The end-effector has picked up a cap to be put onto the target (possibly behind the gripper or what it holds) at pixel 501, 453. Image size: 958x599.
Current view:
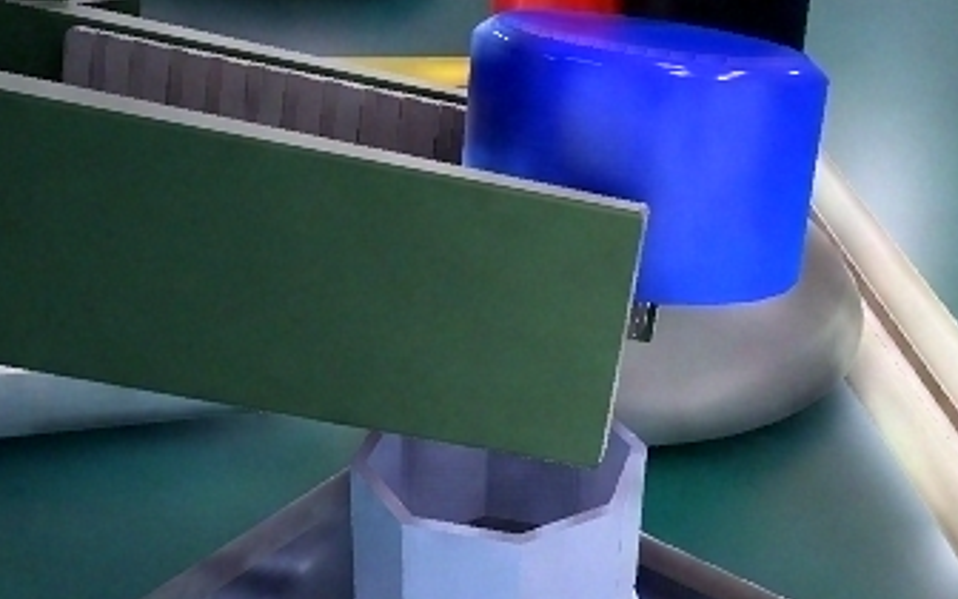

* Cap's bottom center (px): (630, 253)
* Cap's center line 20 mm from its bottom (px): (652, 53)
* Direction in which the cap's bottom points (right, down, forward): [-0.14, 0.93, 0.33]
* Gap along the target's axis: 17 mm
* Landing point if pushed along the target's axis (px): (620, 392)

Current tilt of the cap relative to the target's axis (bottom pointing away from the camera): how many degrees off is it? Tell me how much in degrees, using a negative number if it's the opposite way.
-13

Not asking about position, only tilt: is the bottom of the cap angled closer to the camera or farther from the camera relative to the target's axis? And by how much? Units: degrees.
Closer, 13°

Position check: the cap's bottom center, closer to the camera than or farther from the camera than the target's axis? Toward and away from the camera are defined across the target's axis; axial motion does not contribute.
Farther

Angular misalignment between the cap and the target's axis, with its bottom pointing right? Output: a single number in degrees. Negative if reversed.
-3

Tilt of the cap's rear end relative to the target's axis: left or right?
Right

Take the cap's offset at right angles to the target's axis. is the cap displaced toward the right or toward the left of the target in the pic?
toward the right
